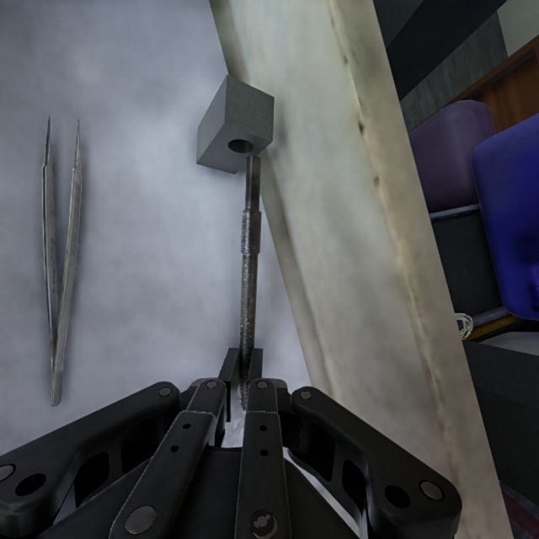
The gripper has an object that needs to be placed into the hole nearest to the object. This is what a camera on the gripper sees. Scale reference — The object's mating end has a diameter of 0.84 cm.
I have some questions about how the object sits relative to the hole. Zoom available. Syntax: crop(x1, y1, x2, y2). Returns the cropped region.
crop(190, 130, 290, 230)
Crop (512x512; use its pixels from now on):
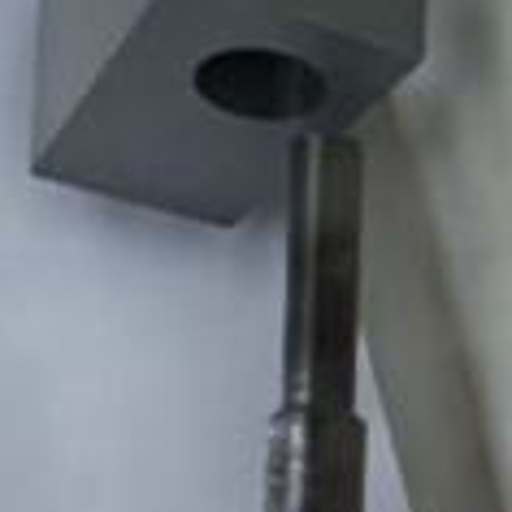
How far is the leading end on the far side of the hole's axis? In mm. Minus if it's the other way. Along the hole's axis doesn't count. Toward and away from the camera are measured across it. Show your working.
Leading end at (328, 145), hole at (261, 85)
Gap along the axis ≈ 2.9 mm
Pushed straight in, it lands at (329, 120)
Its miss has a component of 28.6 px away from the camera
Scale that way ≈ 4.81 px/mm
Offset = 28.6 / 4.81 = 5.9 mm
Final answer: 5.9
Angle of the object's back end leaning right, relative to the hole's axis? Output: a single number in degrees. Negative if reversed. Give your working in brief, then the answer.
Leading end at (328, 145)
30 mm back along its center line: (317, 420)
If it were straight, that would be at (317, 411)
The difference has a component of 0.7 px right
At about 9.12 px/mm, that's 0.7 / 9.12 = 0.1 mm
Its back end leans asin(0.1 / 30) = 0° that way
Final answer: 0
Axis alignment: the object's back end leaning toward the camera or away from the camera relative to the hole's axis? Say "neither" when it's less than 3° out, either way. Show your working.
If it were straight, the object would be seen about 63° from end-on
It's seen about 72° from end-on
Its back end leans 72 - 63 = 9° away from the camera, so its leading end points toward the camera
Final answer: away
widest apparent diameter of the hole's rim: 135 px
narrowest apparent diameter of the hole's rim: 71 px
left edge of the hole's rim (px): (193, 80)
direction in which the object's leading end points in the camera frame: [0.05, -1.00, -0.08]
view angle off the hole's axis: 61°
